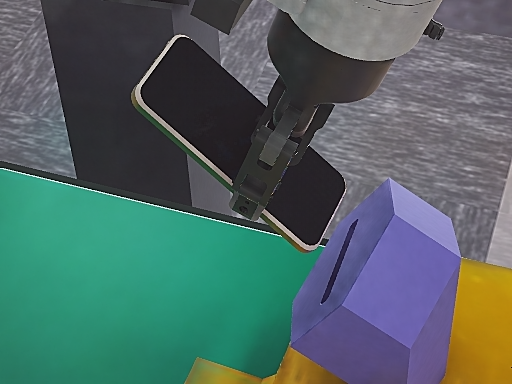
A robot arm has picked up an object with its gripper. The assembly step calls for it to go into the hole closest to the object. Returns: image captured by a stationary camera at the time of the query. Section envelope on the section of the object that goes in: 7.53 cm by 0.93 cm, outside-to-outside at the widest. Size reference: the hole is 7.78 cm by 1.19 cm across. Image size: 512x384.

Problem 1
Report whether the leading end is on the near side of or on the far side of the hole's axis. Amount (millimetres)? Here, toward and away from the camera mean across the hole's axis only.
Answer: Unclear from this view: probably between 1.0 mm to the far side and 14.0 mm to the far side. A closer look or another angle would help.
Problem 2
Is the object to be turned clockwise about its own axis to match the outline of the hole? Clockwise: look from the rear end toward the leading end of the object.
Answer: No
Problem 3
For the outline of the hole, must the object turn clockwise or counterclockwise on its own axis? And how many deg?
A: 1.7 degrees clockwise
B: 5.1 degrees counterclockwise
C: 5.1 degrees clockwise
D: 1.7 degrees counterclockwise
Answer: D
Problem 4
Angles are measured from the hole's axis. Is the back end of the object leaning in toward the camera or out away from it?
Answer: toward
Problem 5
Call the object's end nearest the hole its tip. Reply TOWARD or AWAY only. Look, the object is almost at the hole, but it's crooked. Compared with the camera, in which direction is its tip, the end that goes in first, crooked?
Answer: AWAY
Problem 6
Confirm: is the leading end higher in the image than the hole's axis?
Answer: Yes
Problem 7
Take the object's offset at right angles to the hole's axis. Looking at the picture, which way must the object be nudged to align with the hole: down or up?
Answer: Down
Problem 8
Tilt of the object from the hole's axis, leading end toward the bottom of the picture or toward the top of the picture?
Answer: Down
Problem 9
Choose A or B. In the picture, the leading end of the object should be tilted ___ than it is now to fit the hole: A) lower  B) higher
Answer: B
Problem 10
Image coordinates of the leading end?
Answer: (330, 220)
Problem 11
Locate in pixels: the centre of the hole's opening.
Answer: (339, 260)
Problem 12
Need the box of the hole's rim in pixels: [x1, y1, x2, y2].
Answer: [319, 216, 359, 306]
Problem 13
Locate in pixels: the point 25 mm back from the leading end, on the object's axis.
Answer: (304, 197)
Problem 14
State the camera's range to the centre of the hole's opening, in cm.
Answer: 82.2 cm
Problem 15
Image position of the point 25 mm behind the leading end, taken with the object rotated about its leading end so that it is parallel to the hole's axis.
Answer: (300, 201)
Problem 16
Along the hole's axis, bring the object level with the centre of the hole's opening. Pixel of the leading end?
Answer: (354, 236)
